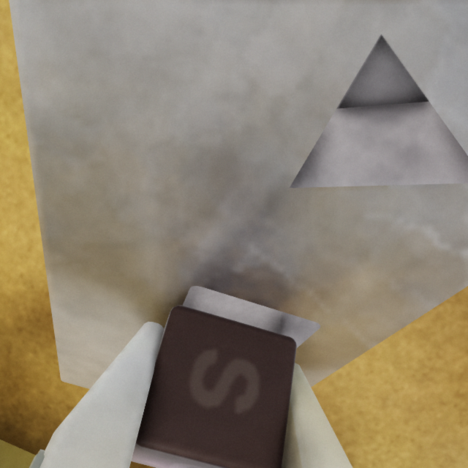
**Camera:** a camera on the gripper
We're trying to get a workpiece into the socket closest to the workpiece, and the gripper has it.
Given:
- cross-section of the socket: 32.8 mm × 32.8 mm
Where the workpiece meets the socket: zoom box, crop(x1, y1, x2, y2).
crop(120, 198, 390, 468)
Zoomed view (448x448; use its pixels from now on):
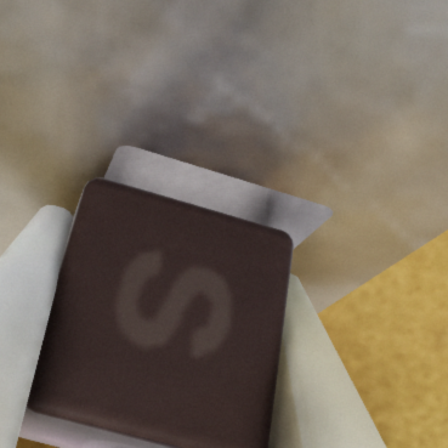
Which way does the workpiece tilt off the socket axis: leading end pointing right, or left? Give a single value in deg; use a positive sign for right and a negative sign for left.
0
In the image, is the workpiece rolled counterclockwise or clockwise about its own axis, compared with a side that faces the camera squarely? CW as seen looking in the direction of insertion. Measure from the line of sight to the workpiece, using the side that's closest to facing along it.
clockwise
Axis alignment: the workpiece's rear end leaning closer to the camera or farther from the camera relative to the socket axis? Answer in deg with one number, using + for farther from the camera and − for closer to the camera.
+1
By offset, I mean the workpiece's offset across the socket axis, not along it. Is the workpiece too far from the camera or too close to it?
Too far from the camera, by 4.1 mm.
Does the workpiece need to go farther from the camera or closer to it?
Closer to the camera, by 4.1 mm.
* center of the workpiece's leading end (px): x=171, y=235
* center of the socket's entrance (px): x=198, y=218
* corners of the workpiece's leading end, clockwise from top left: x=90, y=169, x=298, y=230, x=235, y=287, x=65, y=239
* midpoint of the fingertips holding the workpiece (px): x=157, y=281
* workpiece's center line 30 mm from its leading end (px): x=126, y=437
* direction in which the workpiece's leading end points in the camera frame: [0.19, -0.81, 0.56]
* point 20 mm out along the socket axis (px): x=173, y=346
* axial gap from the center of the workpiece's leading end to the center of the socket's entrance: 2.1 mm
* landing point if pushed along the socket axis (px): x=174, y=223
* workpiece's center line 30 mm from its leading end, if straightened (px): x=126, y=436
